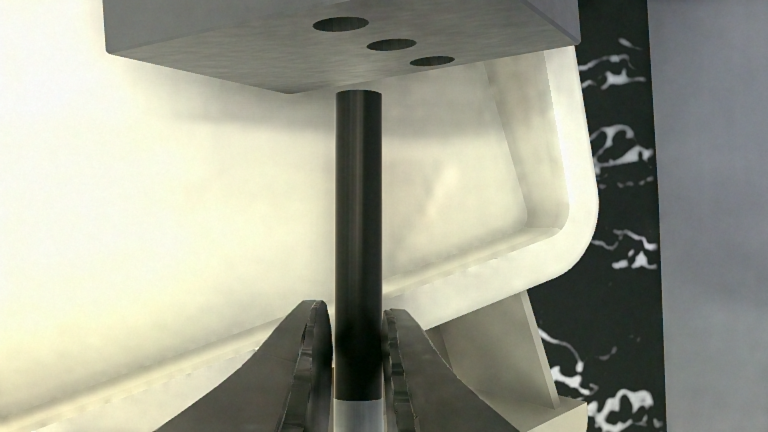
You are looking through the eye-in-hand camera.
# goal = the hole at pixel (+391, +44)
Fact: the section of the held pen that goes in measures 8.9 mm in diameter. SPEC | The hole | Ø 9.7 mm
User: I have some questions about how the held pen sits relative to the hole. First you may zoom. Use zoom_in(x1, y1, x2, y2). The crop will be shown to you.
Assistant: zoom_in(230, 0, 540, 310)
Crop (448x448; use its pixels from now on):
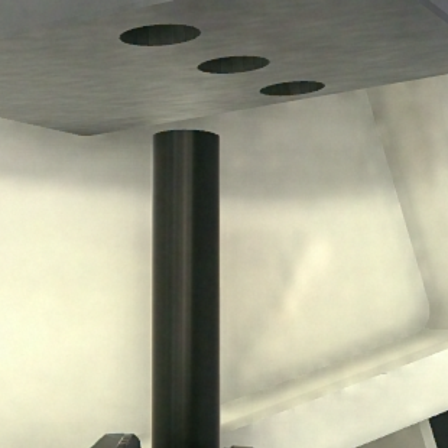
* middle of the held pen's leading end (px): [185, 137]
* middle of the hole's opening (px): [233, 64]
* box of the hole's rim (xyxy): [197, 55, 269, 73]
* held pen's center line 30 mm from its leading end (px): [185, 364]
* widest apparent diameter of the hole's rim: 72 px
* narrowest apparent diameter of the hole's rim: 17 px
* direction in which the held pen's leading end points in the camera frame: [0.00, -1.00, 0.07]
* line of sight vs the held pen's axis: 77.6°
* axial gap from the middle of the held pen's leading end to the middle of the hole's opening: 9.5 mm
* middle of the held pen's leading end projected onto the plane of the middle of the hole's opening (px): [180, 65]
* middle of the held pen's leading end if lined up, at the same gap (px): [238, 135]
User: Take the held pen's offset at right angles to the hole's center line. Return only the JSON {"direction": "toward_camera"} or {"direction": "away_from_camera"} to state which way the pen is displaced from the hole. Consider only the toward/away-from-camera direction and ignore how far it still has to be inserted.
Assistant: {"direction": "toward_camera"}
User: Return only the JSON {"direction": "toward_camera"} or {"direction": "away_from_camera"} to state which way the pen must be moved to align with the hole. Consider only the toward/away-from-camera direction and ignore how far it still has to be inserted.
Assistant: {"direction": "away_from_camera"}
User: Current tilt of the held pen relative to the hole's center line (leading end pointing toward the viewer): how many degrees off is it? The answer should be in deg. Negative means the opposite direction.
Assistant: -2.4
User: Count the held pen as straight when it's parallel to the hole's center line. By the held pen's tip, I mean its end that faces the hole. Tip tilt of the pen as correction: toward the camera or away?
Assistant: As correction, the tip should be tilted 2.4° toward the camera.
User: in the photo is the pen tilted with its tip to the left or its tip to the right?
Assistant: right
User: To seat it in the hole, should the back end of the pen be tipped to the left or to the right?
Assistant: right
